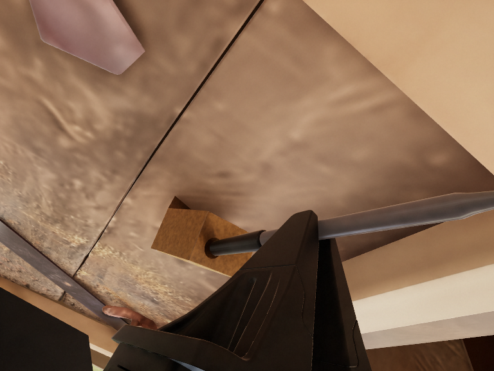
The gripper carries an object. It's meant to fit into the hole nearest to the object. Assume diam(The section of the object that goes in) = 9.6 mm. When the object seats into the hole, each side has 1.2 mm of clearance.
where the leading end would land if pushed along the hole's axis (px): (212, 248)
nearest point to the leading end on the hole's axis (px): (215, 248)
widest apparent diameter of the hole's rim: 21 px
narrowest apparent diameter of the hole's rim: 17 px

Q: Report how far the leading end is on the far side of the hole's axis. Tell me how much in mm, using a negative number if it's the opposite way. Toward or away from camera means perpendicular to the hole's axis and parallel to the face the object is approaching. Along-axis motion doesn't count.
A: -0.4

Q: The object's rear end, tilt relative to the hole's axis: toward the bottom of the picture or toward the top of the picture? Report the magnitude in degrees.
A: up, 12°

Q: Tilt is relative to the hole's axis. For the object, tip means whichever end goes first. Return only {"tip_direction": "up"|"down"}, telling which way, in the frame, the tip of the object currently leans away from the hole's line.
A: {"tip_direction": "down"}
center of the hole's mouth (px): (213, 248)
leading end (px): (214, 248)
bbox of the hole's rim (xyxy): [204, 237, 222, 258]
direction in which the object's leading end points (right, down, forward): [-0.63, 0.24, 0.74]
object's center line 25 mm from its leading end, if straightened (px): (241, 255)
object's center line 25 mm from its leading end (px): (241, 243)
